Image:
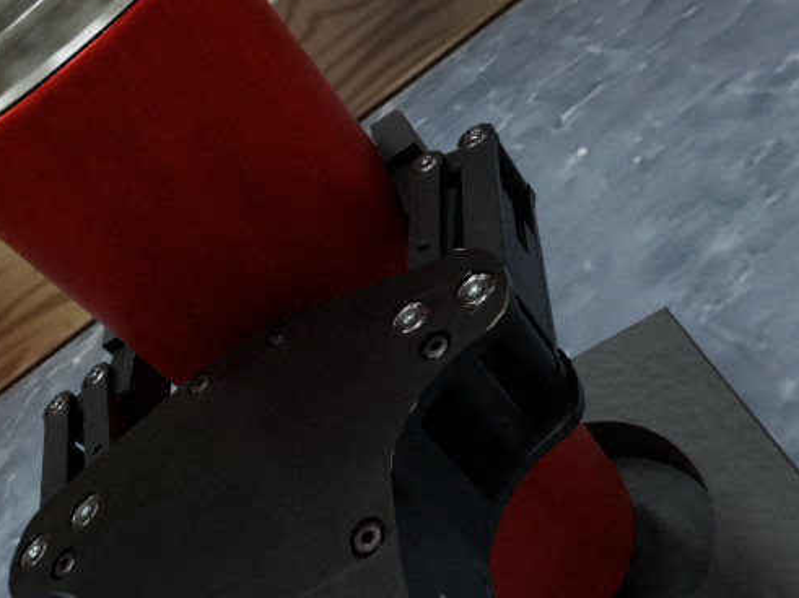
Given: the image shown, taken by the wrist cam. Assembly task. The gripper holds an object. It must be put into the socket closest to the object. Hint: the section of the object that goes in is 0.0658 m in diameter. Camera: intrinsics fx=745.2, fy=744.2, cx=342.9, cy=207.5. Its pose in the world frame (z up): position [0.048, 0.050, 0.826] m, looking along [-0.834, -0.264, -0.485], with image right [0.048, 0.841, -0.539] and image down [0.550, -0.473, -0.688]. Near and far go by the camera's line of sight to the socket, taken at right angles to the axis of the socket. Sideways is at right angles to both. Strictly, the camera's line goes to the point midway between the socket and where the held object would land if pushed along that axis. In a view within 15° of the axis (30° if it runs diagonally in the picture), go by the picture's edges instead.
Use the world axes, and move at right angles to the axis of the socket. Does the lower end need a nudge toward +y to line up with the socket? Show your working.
Move to the right ≈ 17.3 mm, along [-0.35, 0.94, 0.00]
Move further from the camera ≈ -8.6 mm, along [-0.94, -0.35, 0.00]
y: 17.3 × 0.94 + -8.6 × -0.35 = 19.3 mm
So: Yes

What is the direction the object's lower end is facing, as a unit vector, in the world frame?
[-0.01, 0.02, -1.00]

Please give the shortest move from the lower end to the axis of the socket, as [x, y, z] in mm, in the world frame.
[2.0, 19.2, 0.0]

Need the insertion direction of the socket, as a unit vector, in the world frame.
[0.00, 0.00, -1.00]

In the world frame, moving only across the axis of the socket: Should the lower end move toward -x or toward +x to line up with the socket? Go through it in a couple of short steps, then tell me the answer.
Move to the right ≈ 17.3 mm, along [-0.35, 0.94, 0.00]
Move further from the camera ≈ -8.6 mm, along [-0.94, -0.35, 0.00]
x: 17.3 × -0.35 + -8.6 × -0.94 = 2.0 mm
So: +x

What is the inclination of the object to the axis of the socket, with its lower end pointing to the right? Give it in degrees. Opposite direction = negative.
1

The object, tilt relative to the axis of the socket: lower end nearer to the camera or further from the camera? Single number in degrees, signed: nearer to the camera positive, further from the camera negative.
0

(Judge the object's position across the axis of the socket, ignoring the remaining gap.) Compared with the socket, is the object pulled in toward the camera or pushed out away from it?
Pushed out

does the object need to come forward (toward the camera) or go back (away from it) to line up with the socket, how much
forward, 8.6 mm

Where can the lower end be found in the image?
(528, 533)

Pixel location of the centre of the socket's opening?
(593, 520)

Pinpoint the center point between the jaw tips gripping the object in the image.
(272, 238)

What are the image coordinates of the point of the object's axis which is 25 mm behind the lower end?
(491, 493)

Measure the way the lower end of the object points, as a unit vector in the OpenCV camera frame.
[0.55, 0.67, 0.49]

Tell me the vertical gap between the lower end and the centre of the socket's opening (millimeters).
3.0

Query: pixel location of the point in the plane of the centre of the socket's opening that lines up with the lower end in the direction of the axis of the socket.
(532, 537)
